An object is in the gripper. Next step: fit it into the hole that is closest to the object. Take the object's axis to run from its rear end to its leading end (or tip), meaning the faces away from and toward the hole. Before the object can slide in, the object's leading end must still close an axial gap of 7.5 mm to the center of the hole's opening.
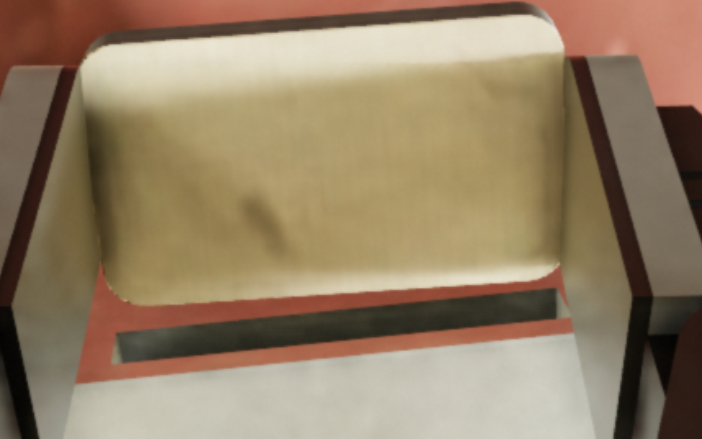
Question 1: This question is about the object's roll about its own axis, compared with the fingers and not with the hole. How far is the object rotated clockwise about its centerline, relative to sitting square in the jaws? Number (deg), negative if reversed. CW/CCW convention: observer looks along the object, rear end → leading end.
0

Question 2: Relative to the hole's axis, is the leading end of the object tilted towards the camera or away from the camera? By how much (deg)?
0°

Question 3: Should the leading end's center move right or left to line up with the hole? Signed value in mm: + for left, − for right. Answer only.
0.1

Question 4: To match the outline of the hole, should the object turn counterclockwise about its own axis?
Yes

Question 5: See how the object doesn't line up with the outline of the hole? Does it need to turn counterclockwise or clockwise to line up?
counterclockwise

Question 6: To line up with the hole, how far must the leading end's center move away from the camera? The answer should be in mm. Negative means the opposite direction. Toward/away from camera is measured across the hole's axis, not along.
4.7

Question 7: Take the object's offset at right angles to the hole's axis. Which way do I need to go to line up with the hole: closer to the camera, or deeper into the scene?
Deeper into the scene.
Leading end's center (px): [336, 283]
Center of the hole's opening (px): [339, 325]
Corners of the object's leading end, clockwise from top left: [124, 287], [551, 258], [558, 279], [118, 308]
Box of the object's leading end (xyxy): [118, 258, 558, 308]
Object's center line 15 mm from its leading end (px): [325, 151]
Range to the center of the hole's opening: 15.7 cm
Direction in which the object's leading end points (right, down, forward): [0.08, 0.93, 0.37]
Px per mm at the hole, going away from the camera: 4.4
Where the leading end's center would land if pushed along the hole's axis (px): [342, 346]
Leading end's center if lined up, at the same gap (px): [334, 263]
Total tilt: 0°
